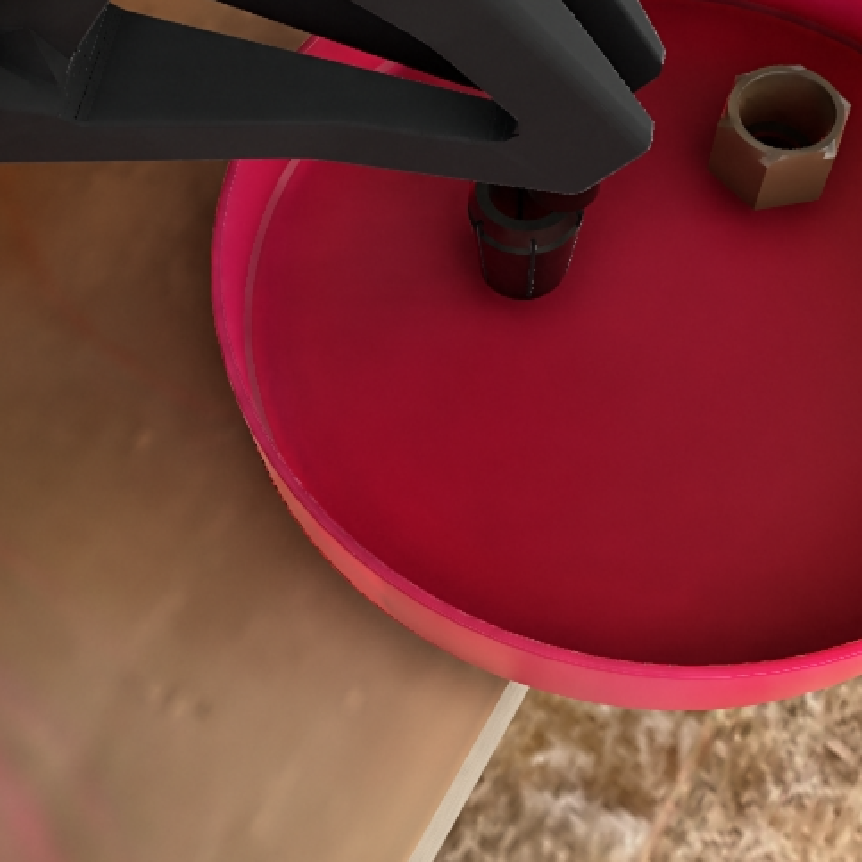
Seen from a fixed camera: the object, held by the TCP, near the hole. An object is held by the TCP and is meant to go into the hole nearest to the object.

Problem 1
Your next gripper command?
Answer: Shift the object 4.8 mm left and 1.1 mm away from the camera. Then push it straight in.

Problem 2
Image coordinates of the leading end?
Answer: (563, 183)

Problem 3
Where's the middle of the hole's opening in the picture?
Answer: (526, 188)

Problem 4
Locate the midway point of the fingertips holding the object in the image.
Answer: (623, 125)

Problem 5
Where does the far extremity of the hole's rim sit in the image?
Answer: (528, 156)

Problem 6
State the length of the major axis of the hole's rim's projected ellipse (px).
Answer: 77 px

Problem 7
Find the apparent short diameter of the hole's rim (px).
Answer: 63 px

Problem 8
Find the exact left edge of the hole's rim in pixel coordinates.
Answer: (487, 186)

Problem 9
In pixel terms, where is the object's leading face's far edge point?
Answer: (565, 153)

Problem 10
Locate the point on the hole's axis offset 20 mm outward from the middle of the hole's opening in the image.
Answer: (531, 85)

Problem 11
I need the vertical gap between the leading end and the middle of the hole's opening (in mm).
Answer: 2.9 mm

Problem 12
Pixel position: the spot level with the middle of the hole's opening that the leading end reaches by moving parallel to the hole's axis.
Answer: (562, 197)
